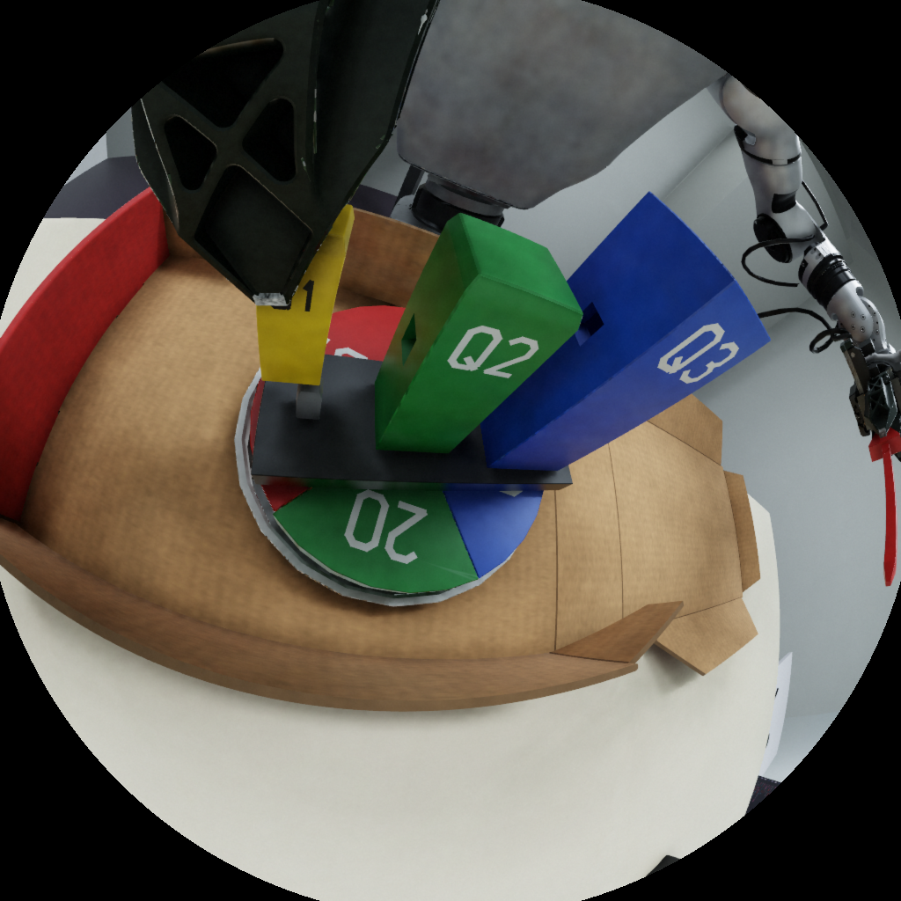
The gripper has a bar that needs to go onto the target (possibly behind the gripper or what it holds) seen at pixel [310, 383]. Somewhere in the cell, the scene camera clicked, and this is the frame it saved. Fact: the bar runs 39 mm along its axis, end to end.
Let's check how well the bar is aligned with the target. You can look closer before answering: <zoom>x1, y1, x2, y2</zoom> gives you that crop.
<zoom>200, 250, 370, 420</zoom>
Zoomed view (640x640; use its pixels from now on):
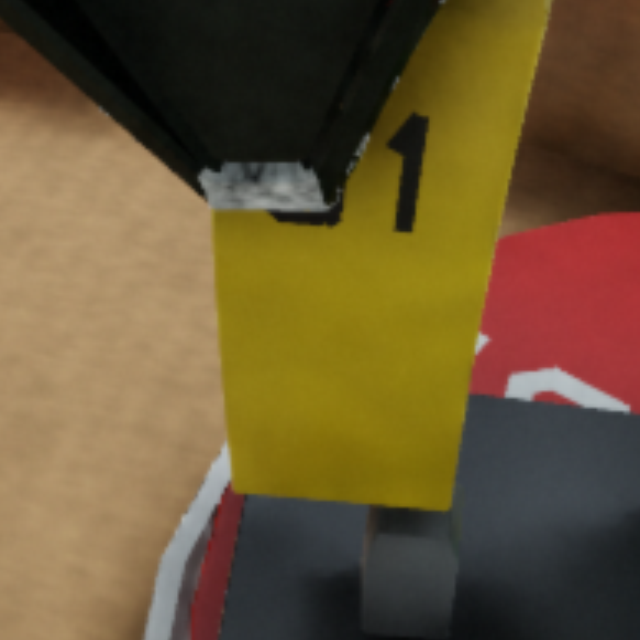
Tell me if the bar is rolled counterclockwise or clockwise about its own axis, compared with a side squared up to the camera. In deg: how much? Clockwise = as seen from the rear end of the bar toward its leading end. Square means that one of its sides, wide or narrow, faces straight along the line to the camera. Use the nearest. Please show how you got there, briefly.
Across its leading end, its midline runs from (252, 405) to (460, 425)
Square to the camera, that would run from (251, 415) to (461, 415)
So it's rolled about 7° clockwise
Final answer: Clockwise, 7 deg
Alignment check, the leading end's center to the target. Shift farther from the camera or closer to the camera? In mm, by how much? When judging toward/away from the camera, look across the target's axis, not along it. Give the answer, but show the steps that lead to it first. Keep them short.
Leading end at (356, 414), target at (415, 505)
Gap along the axis ≈ 3.4 mm
Pushed straight on, it lands at (355, 446)
Its miss has a component of 57.6 px farther from the camera
Scale that way ≈ 12.38 px/mm
Offset = 57.6 / 12.38 = 4.7 mm
Final answer: Closer, 4.7 mm
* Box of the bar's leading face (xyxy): [232, 324, 471, 514]
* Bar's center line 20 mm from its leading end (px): (373, 181)
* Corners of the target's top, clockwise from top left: (378, 465), (462, 473), (454, 546), (367, 538)
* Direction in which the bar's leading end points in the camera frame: [-0.41, 0.38, 0.83]
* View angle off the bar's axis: 38 deg
